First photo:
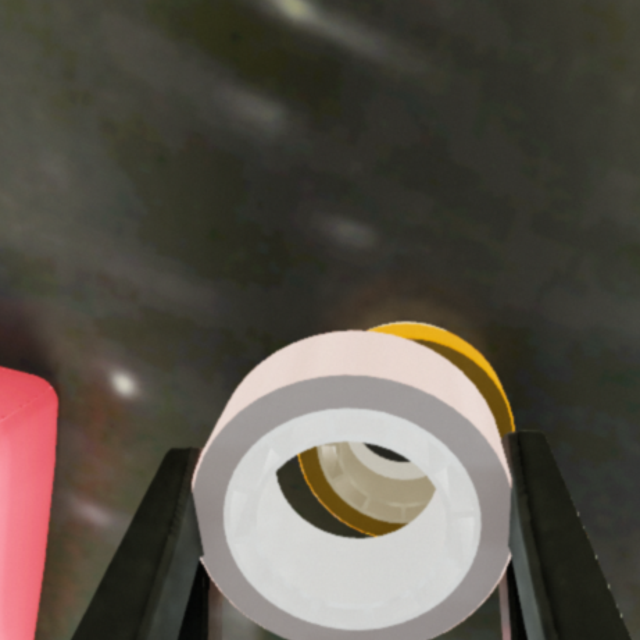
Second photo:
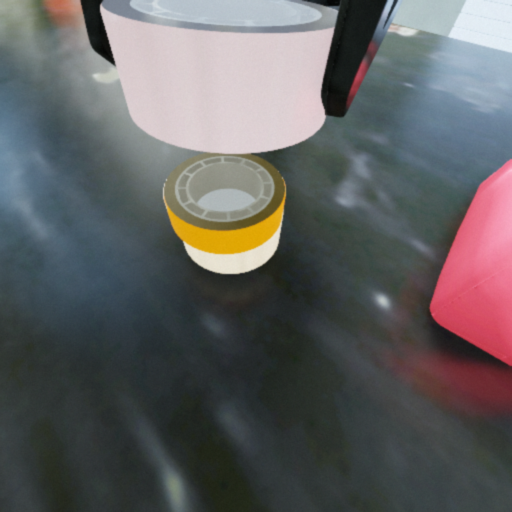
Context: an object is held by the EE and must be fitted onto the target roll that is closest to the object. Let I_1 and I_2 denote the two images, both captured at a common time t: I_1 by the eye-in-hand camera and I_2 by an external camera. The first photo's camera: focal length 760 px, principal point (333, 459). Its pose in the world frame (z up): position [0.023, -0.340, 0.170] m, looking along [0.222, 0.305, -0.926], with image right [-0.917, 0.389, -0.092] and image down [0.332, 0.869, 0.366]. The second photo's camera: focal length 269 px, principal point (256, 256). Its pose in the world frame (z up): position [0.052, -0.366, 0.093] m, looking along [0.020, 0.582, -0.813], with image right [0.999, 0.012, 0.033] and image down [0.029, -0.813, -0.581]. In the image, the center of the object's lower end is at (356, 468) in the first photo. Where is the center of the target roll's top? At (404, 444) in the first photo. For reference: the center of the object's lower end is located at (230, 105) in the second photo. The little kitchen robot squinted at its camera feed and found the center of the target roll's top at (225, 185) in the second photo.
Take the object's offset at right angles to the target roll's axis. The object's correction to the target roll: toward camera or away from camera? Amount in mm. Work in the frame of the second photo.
Away from camera, 10.2 mm.
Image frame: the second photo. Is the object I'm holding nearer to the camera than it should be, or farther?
It's nearer than it should be.
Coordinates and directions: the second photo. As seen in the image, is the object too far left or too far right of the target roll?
Too far right
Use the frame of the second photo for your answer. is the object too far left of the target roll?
no
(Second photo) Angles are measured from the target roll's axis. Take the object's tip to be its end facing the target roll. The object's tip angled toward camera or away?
toward
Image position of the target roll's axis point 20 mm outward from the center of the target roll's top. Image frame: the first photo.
(403, 485)
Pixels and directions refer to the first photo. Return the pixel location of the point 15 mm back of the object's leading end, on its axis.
(351, 518)
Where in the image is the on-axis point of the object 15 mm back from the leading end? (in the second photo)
(228, 21)
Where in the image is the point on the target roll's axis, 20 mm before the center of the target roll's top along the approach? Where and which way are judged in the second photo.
(221, 130)
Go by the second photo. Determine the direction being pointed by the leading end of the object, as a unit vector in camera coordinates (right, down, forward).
[-0.05, 0.65, 0.76]
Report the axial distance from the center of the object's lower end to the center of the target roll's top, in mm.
31.6 mm
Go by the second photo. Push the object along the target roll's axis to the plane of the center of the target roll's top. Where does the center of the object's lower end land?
(234, 205)
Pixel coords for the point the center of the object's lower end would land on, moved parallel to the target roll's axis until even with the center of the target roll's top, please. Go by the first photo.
(367, 406)
